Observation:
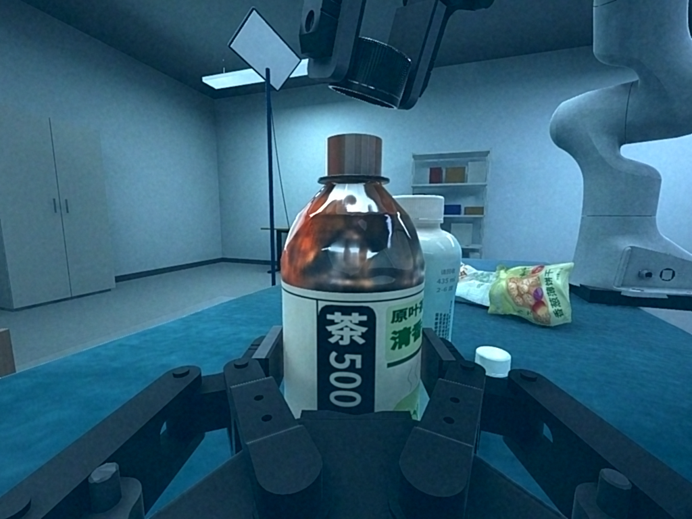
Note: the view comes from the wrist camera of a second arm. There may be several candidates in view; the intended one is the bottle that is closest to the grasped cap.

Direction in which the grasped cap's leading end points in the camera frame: [-0.28, 0.87, 0.40]
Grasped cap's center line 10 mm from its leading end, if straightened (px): (363, 71)
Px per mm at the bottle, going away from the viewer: 0.6
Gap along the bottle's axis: 15.6 mm
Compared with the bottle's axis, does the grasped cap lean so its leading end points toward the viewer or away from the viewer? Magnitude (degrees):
Away, 15.9 degrees
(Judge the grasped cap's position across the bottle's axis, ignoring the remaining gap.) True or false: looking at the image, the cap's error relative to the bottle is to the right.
True
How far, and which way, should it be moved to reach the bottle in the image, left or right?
3.7 mm left
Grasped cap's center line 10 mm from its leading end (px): (370, 70)
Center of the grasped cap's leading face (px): (363, 98)
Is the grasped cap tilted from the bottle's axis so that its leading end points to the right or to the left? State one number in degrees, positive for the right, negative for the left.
-16.2
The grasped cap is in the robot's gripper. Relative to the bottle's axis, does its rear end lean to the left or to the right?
Right
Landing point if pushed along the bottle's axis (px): (362, 137)
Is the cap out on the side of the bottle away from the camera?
No
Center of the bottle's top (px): (353, 141)
